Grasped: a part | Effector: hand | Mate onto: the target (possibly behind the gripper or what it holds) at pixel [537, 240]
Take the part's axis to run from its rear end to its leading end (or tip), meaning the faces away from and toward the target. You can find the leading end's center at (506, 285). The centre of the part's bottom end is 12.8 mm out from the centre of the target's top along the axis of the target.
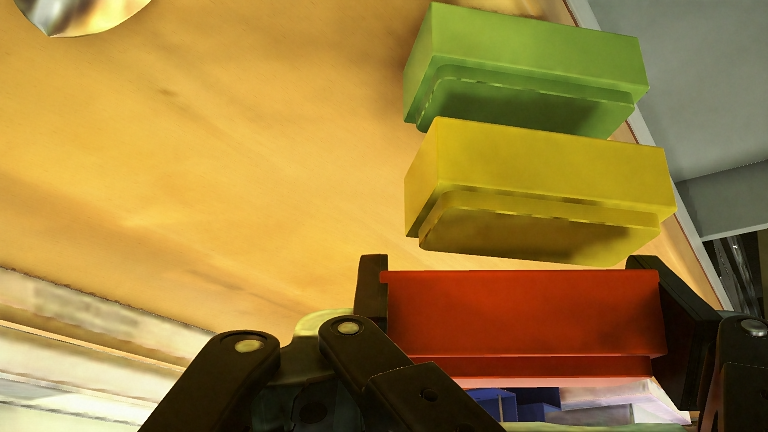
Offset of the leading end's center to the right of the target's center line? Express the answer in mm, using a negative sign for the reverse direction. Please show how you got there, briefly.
Leading end at (506, 285), target at (537, 240)
Gap along the axis ≈ 12.8 mm
Pushed straight on, it lands at (502, 239)
Its miss has a component of 34.8 px to the left
Scale that way ≈ 3.91 px/mm
Offset = 34.8 / 3.91 = 8.9 mm
So: -8.9

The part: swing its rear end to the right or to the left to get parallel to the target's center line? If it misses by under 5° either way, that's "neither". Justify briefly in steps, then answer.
Leading end at (506, 285)
20 mm back along its center line: (512, 366)
If it were straight, that would be at (513, 364)
The difference has a component of 1.4 px to the left
At about 4.25 px/mm, that's 1.4 / 4.25 = 0.3 mm
Its rear end leans asin(0.3 / 20) = 1° that way, so its leading end points to the right
So: neither

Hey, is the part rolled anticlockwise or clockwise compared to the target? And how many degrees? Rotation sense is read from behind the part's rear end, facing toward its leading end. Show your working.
Across its leading end, its midline runs from (379, 286) to (632, 284)
Matched to the target, that would run from (382, 279) to (619, 290)
So it's rolled about 12° anticlockwise
So: 12° anticlockwise

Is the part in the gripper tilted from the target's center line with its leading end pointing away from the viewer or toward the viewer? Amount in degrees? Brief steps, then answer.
If it were straight, the part would be seen about 70° from end-on
It's seen about 77° from end-on
Its rear end leans 77 - 70 = 7° away from the viewer, so its leading end points toward the viewer
So: 7° toward

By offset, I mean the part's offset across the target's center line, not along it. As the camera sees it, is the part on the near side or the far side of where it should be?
the near side

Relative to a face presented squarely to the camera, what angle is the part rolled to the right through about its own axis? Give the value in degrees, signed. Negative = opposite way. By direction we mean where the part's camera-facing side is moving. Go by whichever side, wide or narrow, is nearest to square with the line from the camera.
+12

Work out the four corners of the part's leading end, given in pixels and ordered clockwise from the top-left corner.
(379, 270), (658, 268), (610, 297), (379, 299)

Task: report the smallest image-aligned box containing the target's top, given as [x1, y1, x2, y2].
[415, 205, 668, 269]

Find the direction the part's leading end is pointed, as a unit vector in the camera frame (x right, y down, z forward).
[-0.01, -0.94, 0.33]

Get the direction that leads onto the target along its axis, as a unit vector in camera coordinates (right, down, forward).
[0.00, -0.89, 0.45]

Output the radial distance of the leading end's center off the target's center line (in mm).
9.5
